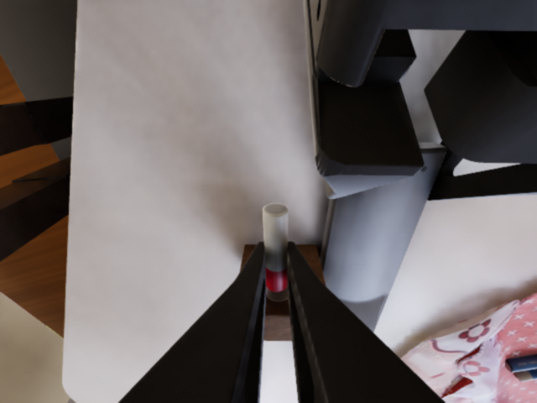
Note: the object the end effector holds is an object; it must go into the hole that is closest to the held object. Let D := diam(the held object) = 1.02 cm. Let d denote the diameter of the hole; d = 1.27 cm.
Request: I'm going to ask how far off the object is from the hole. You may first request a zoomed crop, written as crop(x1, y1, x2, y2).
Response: crop(220, 220, 330, 330)
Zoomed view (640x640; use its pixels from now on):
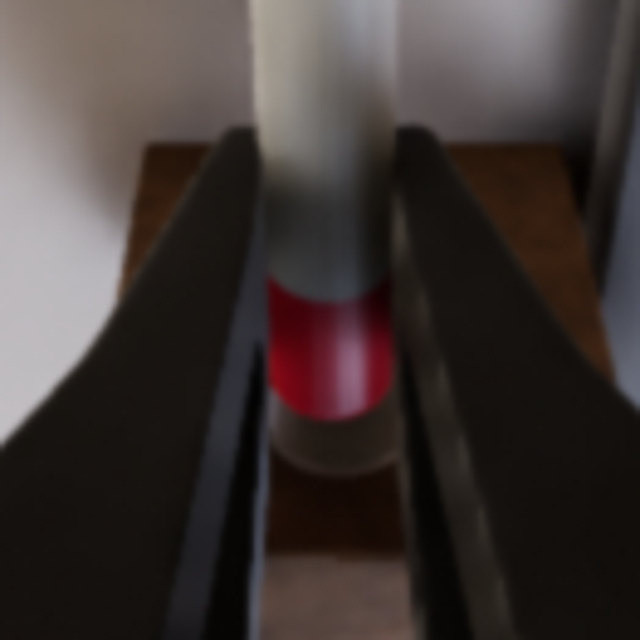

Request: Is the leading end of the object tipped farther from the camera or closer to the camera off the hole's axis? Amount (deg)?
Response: 0 deg

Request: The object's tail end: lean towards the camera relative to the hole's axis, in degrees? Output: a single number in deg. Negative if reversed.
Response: 0

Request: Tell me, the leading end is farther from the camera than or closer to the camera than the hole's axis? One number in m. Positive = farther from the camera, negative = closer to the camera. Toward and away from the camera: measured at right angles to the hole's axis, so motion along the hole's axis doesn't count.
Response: -0.0015

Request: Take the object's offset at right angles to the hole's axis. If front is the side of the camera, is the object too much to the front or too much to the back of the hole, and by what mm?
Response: Too much to the front, 1.5 mm.

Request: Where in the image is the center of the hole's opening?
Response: x=339, y=406

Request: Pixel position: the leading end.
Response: x=331, y=382

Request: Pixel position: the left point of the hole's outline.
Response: x=266, y=406

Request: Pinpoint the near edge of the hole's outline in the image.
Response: x=340, y=469

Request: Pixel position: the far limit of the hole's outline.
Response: x=338, y=349

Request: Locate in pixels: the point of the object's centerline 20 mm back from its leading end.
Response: x=328, y=202

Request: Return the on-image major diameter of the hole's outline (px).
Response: 146

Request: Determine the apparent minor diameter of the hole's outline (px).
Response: 118

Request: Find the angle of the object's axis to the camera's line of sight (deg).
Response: 41

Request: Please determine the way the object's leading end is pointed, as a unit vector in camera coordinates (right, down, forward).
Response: [0.03, 0.87, 0.49]

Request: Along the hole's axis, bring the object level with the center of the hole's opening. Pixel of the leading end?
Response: x=331, y=421
